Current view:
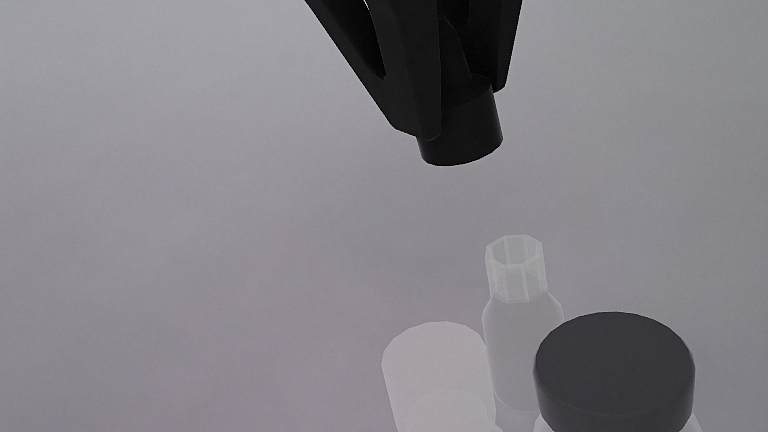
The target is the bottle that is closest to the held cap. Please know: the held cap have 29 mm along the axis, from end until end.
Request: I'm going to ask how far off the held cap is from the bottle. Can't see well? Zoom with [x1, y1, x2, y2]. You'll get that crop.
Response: [300, 0, 660, 360]
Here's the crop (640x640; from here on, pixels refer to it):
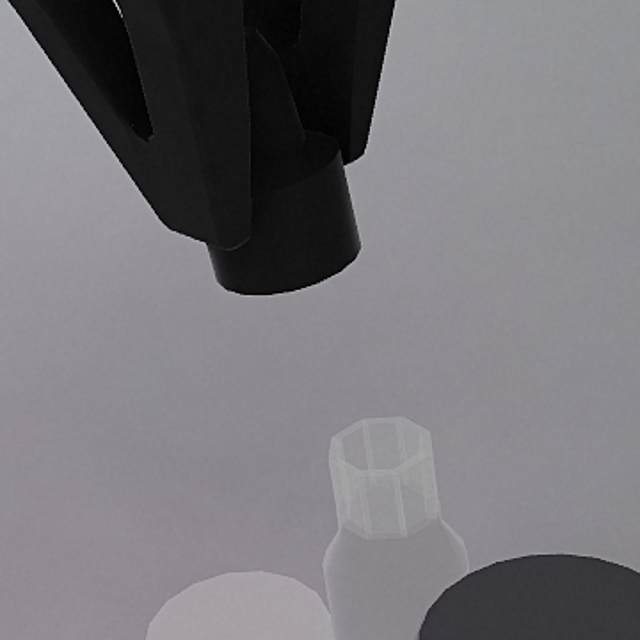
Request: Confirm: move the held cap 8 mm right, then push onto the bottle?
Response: No. Swing the held cap's upper end 5° right, pivoting on its bottom. Then make that move, and slide it straight on.
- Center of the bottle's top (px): [379, 445]
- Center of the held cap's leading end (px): [288, 259]
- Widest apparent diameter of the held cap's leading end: 148 px
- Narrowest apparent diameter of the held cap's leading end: 64 px
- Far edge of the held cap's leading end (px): [285, 228]
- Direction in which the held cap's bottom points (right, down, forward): [0.27, 0.84, 0.47]
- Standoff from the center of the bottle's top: 29 mm
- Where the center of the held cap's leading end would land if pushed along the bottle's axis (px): [317, 451]
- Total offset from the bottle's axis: 8 mm
